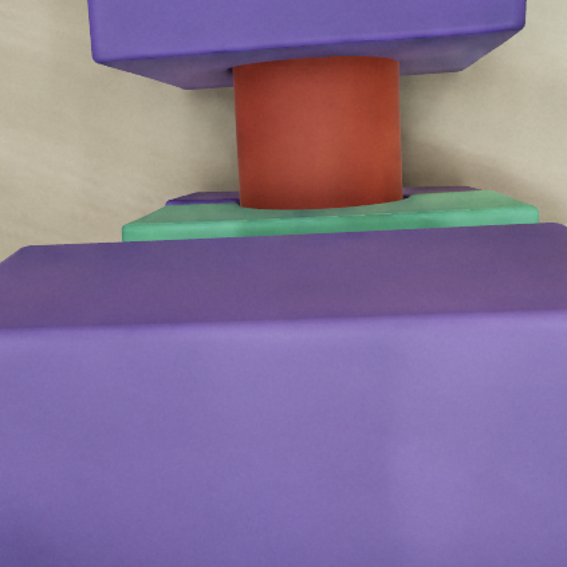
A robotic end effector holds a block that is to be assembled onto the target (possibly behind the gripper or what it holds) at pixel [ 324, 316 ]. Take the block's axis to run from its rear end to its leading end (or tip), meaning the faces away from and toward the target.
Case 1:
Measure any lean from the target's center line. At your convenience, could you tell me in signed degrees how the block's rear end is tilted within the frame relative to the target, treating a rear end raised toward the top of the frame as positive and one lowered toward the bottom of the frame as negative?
-5°

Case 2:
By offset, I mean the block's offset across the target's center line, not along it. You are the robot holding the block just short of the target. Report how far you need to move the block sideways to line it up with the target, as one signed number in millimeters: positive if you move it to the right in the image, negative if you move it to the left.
+5 mm

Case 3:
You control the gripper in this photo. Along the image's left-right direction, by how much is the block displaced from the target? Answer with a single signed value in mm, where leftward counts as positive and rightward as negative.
+5 mm

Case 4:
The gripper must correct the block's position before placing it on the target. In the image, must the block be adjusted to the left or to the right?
To the right

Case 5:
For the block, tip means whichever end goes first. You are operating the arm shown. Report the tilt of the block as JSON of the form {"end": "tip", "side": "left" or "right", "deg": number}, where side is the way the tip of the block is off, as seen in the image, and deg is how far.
{"end": "tip", "side": "left", "deg": 6}

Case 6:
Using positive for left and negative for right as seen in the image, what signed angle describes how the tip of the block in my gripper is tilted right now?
6°

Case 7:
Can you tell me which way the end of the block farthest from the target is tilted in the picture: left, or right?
Right
